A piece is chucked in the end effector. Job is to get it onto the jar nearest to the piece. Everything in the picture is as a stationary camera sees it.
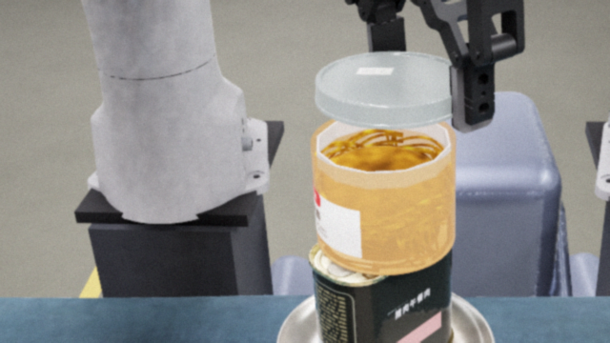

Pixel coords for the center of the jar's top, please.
(382, 140)

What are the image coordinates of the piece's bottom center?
(391, 98)

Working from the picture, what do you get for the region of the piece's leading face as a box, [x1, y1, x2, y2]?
[315, 71, 468, 129]

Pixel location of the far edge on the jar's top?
(382, 111)

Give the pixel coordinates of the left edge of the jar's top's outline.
(315, 142)

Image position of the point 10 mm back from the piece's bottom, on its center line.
(391, 81)

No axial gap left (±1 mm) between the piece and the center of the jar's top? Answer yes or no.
No

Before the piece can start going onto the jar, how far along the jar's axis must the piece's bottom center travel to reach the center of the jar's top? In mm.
25.3 mm

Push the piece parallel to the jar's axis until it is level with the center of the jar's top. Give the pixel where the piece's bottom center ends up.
(392, 138)

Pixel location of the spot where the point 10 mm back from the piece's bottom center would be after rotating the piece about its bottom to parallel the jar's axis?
(390, 81)

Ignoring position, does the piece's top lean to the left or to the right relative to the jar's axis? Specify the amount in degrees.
1° right

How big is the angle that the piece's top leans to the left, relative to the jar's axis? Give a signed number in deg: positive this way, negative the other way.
-1

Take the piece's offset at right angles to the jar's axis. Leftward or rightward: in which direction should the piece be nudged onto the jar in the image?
Leftward

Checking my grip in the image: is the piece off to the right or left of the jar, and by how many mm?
Right, 5.5 mm

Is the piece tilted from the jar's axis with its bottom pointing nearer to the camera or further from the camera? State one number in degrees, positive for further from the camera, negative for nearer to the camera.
-2

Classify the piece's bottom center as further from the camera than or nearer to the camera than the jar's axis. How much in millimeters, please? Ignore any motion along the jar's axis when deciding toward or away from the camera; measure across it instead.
1.7 mm further

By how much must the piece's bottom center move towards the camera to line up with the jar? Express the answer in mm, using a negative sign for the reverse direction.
1.7

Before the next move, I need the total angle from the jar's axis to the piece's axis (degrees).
2
